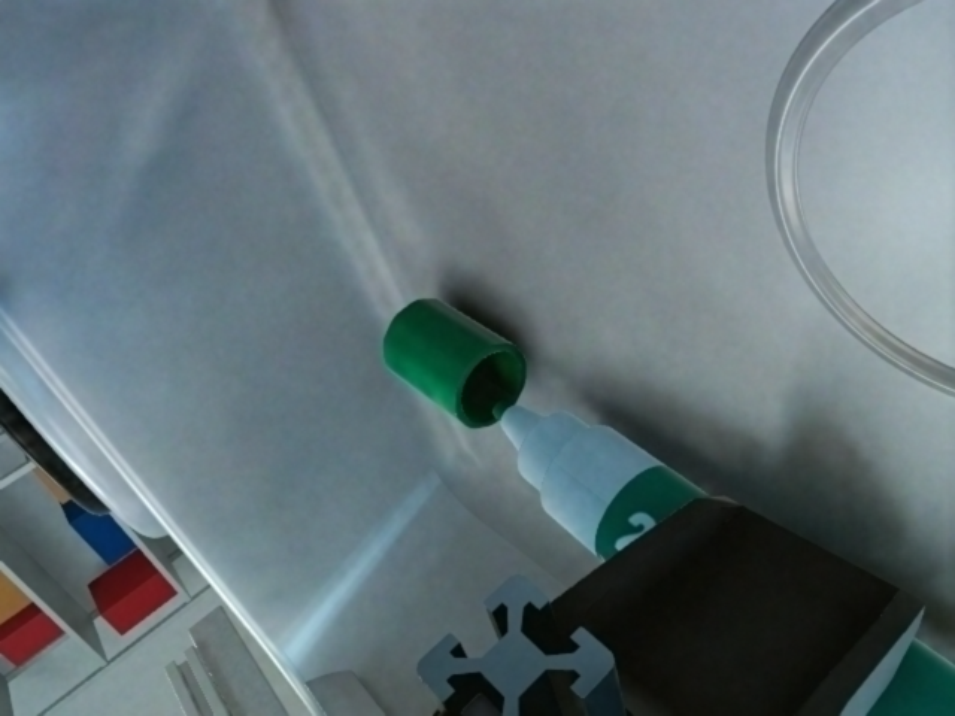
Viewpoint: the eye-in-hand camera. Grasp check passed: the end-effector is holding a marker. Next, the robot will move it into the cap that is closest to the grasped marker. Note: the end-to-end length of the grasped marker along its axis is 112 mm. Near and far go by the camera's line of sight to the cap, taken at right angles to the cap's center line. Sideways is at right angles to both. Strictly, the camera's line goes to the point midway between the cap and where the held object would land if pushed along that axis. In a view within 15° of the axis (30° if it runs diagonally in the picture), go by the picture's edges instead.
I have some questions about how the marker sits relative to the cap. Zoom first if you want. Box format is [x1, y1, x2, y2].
[390, 290, 640, 540]
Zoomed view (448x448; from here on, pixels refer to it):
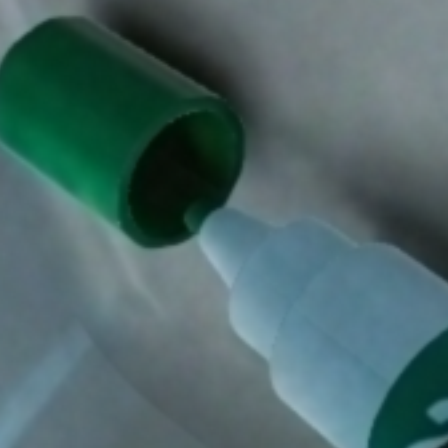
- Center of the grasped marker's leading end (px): (195, 211)
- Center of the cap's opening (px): (184, 175)
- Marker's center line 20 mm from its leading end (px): (327, 313)
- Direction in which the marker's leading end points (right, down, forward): [-0.59, -0.43, 0.68]
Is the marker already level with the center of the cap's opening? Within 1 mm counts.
Yes
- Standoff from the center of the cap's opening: 0.8 mm
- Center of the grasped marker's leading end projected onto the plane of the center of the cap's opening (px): (190, 207)
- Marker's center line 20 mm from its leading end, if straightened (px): (334, 306)
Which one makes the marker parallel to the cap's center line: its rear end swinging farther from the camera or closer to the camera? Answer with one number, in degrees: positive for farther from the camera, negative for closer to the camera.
+1
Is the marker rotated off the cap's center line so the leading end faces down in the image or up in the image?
Up
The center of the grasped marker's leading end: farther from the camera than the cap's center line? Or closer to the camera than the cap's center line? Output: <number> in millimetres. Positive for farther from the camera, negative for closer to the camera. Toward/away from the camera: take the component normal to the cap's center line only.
+3.7
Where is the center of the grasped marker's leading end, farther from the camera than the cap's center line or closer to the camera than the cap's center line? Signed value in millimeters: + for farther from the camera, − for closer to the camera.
+3.7
